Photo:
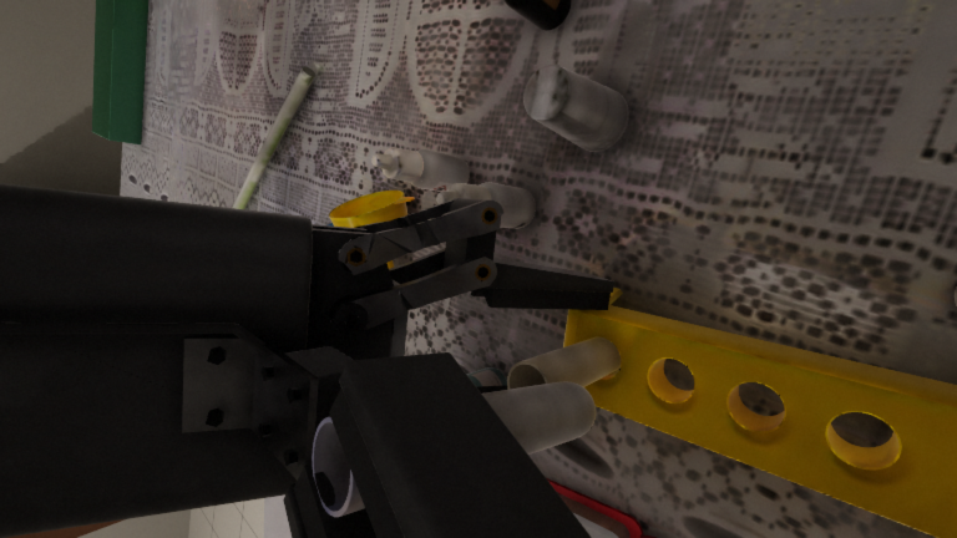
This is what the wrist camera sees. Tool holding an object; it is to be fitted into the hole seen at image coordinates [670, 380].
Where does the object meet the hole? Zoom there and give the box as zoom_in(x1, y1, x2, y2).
zoom_in(390, 218, 710, 538)
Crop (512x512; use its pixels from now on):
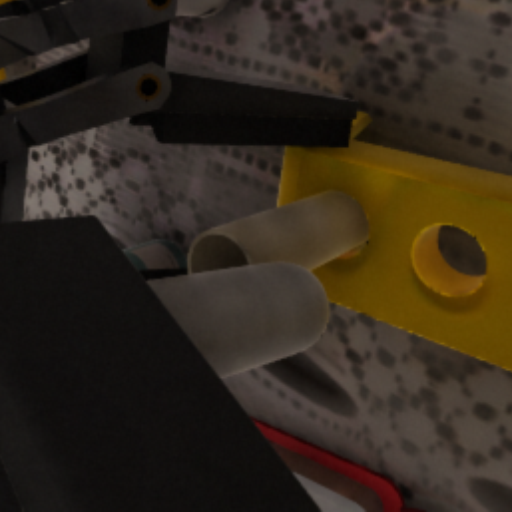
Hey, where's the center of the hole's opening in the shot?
[448, 259]
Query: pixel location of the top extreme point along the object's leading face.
[304, 266]
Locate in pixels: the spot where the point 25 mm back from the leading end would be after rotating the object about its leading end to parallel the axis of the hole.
[228, 345]
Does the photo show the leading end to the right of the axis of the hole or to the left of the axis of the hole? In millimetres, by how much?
Left, 10.5 mm
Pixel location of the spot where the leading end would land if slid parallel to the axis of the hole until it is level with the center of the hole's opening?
[403, 244]
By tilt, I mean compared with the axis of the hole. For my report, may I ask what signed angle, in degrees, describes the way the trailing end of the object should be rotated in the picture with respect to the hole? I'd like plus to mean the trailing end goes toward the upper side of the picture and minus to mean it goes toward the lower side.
-5.4°
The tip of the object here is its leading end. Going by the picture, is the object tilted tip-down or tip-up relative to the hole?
tip-down
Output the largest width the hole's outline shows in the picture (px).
77 px
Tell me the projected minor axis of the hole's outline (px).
65 px
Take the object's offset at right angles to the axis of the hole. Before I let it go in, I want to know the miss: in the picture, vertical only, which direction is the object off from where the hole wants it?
Up
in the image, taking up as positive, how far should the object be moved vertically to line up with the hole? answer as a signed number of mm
-1.8 mm
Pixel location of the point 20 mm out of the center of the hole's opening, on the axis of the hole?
[419, 281]
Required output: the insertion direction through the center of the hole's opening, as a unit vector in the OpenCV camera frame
[0.64, -0.03, 0.77]
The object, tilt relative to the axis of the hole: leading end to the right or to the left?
Right
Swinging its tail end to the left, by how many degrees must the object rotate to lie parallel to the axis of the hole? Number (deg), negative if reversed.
-8.4
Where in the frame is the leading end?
[302, 302]
